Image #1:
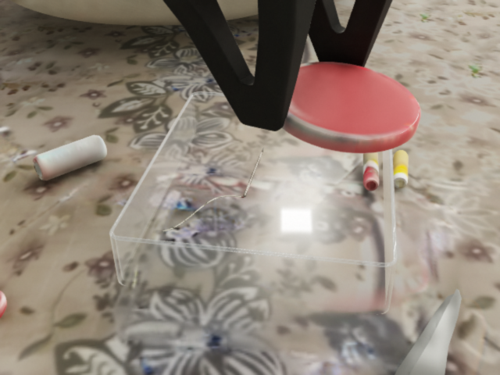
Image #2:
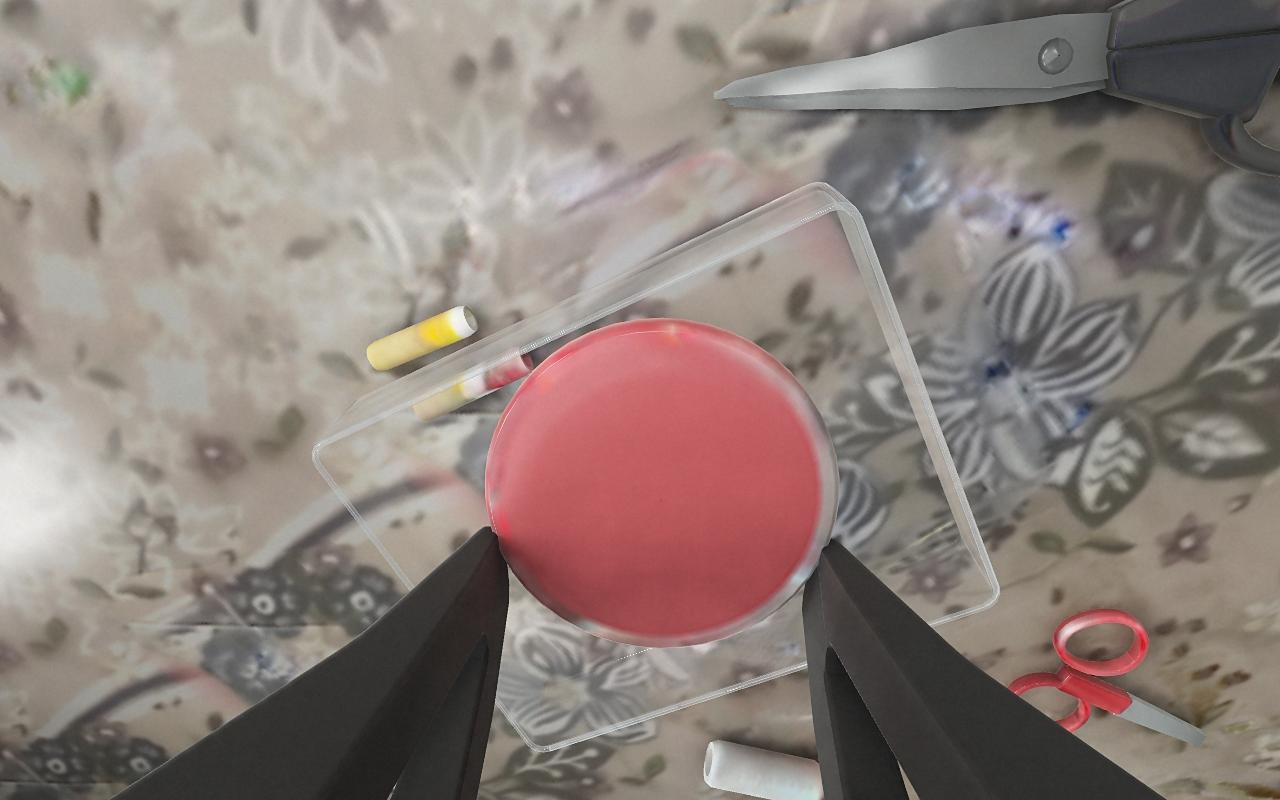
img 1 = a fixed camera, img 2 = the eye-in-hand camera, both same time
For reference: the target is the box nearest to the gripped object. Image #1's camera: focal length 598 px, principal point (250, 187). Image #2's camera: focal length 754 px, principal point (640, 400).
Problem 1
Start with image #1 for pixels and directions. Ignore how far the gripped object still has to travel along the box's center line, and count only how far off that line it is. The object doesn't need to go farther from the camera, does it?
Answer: Yes, it does.
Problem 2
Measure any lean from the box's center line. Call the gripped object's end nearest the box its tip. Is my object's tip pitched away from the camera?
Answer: Yes.
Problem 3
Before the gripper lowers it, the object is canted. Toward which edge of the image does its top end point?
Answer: Right
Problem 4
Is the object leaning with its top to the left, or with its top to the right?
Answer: Top to the right
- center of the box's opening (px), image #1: (271, 159)
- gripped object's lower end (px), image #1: (340, 111)
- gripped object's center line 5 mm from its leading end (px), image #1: (343, 97)
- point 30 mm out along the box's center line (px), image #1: (272, 81)
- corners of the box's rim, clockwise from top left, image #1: (193, 92), (387, 104), (394, 264), (109, 236)
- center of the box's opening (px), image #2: (663, 528)
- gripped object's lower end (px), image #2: (660, 483)
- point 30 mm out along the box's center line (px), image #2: (661, 644)
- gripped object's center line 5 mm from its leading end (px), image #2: (660, 499)
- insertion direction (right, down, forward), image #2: [0.04, -0.42, 0.91]
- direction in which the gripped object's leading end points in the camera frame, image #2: [0.04, -0.30, 0.95]
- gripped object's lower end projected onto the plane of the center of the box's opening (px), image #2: (663, 403)
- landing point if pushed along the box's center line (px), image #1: (335, 181)
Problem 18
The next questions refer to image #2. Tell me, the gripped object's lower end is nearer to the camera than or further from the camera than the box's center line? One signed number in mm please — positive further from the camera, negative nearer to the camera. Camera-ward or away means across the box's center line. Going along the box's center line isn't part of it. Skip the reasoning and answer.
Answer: -25.7
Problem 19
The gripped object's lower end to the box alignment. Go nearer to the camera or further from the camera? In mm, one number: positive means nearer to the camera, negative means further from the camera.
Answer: -25.7
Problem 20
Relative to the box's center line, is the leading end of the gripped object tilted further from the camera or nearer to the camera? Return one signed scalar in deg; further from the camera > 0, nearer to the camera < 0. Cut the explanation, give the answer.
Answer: 7
